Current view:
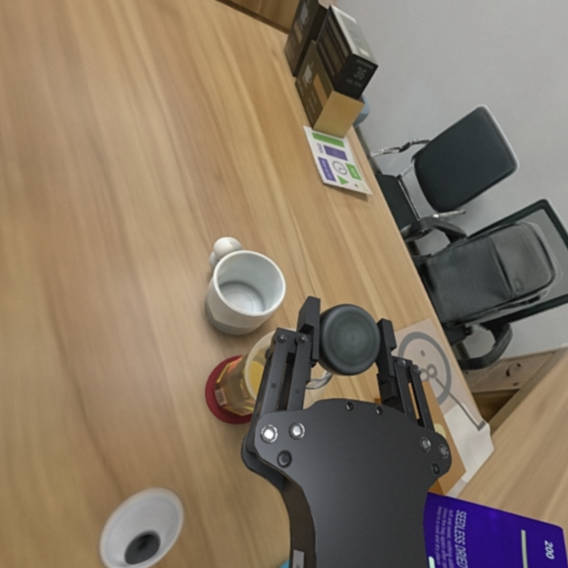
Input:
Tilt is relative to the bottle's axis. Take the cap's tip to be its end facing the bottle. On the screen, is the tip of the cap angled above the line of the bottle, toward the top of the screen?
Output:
Yes
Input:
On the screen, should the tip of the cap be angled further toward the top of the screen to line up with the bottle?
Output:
No
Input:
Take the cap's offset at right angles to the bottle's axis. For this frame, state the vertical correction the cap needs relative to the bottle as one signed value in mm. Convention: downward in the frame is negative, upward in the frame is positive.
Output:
-3 mm
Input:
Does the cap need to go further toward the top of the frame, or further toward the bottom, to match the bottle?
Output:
Further toward the bottom
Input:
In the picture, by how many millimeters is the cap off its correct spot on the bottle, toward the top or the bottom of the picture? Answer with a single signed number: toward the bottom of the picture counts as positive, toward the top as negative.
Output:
-3 mm
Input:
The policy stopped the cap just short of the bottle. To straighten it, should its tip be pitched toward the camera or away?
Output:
Its tip should be pitched toward the camera.
